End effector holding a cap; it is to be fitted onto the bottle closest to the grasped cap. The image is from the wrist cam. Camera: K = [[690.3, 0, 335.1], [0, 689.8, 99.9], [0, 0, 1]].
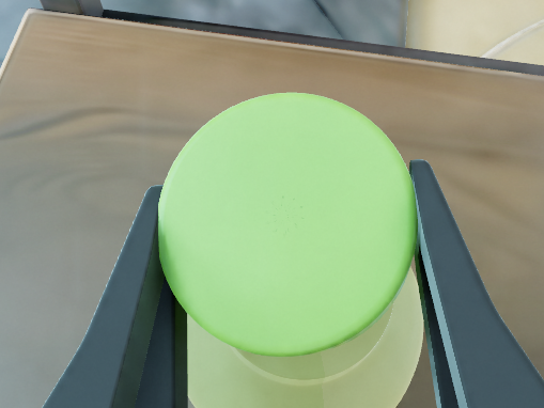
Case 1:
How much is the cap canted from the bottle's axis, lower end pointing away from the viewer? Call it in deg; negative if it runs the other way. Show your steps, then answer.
Lower end at x=299, y=232
20 mm back along its center line: x=286, y=217
If it were straight, that would be at x=303, y=198
The difference has a component of 19.9 px toward the viewer
At about 5.16 px/mm, that's 19.9 / 5.16 = 3.9 mm
Its tail end leans asin(3.9 / 20) = 11° that way, so its lower end points away from the viewer
=> +11

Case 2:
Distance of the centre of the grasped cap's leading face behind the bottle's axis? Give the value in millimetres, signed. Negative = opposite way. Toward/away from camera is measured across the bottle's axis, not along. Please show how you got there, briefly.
Lower end at x=299, y=232, bottle at x=305, y=281
Gap along the axis ≈ 14.9 mm
Pushed straight on, it lands at x=296, y=252
Its miss has a component of 27.2 px away from the viewer
Scale that way ≈ 4.36 px/mm
Offset = 27.2 / 4.36 = 6.2 mm
=> +6.2

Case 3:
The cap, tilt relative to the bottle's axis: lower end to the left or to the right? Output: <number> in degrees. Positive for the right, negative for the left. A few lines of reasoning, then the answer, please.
Lower end at x=299, y=232
20 mm back along its center line: x=286, y=217
If it were straight, that would be at x=303, y=198
The difference has a component of 14.4 px to the left
At about 5.42 px/mm, that's 14.4 / 5.42 = 2.7 mm
Its tail end leans asin(2.7 / 20) = 8° that way, so its lower end points to the right
=> +8

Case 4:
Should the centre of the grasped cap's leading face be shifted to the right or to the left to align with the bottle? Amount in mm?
3.0 mm right
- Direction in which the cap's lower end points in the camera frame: [0.07, 0.32, 0.94]
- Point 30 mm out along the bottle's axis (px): x=313, y=241
